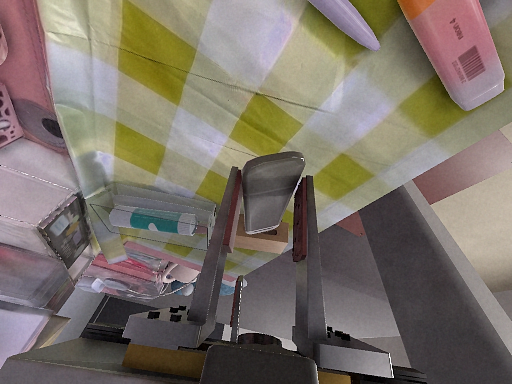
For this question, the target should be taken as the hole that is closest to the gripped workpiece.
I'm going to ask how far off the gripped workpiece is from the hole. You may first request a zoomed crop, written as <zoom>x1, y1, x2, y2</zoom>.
<zoom>210, 150, 320, 260</zoom>
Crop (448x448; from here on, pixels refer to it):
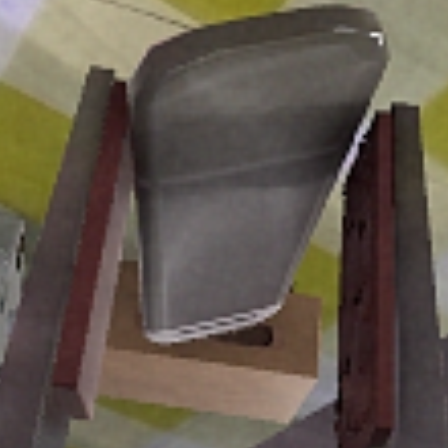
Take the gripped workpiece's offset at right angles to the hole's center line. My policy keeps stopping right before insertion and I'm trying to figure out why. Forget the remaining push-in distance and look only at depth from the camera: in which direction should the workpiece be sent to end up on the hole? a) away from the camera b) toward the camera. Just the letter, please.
a
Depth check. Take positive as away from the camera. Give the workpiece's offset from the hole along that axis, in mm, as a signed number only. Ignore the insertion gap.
-5.0
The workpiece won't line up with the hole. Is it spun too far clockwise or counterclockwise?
It's spun 21° too far counterclockwise.
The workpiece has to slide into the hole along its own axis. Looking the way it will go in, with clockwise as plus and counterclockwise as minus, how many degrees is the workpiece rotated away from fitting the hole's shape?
-21°
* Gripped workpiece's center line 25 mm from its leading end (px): (216, 291)
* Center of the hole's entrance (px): (209, 327)
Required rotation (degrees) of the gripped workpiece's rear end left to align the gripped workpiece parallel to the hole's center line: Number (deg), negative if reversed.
1
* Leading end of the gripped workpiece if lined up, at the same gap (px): (213, 306)
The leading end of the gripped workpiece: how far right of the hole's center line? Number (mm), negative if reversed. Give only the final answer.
-0.1
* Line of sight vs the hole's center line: 19°
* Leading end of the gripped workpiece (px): (210, 325)
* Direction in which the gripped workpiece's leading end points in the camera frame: [-0.03, 0.47, 0.88]
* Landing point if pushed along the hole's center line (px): (206, 345)
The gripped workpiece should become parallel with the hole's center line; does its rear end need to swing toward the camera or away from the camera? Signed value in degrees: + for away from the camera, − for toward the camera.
1
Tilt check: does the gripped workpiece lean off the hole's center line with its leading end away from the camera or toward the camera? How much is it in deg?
Away, 1°
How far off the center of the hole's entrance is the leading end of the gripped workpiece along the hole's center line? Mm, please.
Hard to tell at this size: about 0 to 23 mm. A closer look would help.
